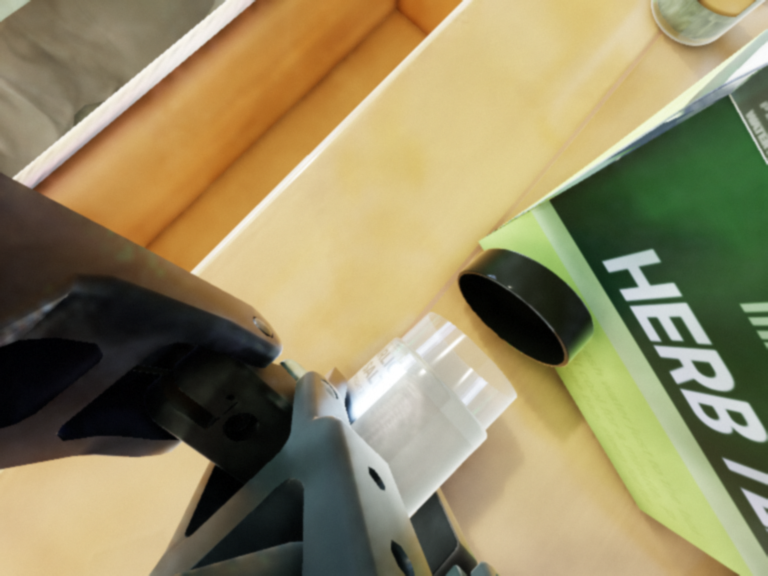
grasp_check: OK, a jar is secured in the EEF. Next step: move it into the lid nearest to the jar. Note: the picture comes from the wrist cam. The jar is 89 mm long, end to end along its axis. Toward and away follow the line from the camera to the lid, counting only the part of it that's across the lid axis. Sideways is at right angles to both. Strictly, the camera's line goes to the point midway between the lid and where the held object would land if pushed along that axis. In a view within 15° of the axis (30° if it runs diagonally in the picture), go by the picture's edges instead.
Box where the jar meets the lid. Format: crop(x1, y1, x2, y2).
crop(320, 140, 680, 500)
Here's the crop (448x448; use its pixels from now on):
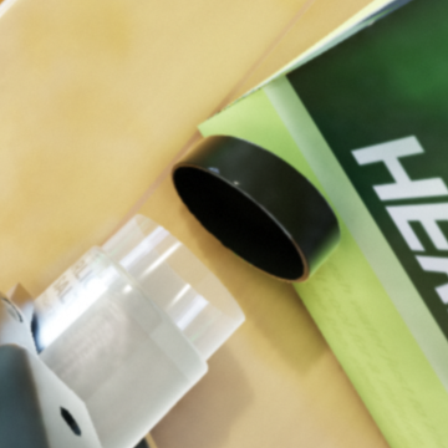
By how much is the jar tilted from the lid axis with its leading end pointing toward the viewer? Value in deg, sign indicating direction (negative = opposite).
-0.5
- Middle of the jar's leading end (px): (184, 265)
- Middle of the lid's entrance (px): (230, 222)
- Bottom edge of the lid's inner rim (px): (296, 280)
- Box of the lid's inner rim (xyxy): [173, 165, 304, 279]
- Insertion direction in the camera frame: [0.74, -0.67, 0.12]
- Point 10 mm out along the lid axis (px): (205, 246)
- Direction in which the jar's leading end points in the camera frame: [0.74, -0.66, 0.12]
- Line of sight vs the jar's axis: 79.8 degrees
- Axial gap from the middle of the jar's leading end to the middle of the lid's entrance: 17.7 mm
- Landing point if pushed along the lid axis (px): (227, 223)
